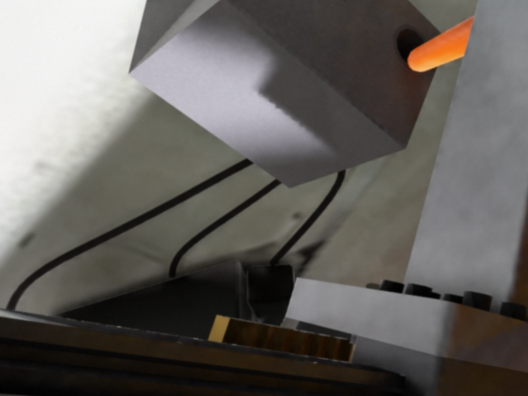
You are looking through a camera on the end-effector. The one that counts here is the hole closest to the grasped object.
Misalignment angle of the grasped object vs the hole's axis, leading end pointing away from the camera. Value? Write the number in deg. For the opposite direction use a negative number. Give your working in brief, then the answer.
If it were straight, the grasped object would be seen about 48° from end-on
It's seen about 49° from end-on
Its rear end leans 49 - 48 = 1° away from the camera, so its leading end points toward the camera
Final answer: -1
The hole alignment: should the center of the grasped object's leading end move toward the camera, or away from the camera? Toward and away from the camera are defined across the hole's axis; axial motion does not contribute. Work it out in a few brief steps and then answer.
Leading end at (414, 62), hole at (412, 47)
Gap along the axis ≈ 1.8 mm
Pushed straight in, it lands at (409, 64)
Its miss has a component of 9.6 px toward the camera
Scale that way ≈ 2.31 px/mm
Offset = 9.6 / 2.31 = 4.2 mm
Final answer: Away
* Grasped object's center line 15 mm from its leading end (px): (451, 44)
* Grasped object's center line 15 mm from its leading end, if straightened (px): (451, 45)
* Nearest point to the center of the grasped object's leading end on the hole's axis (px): (416, 45)
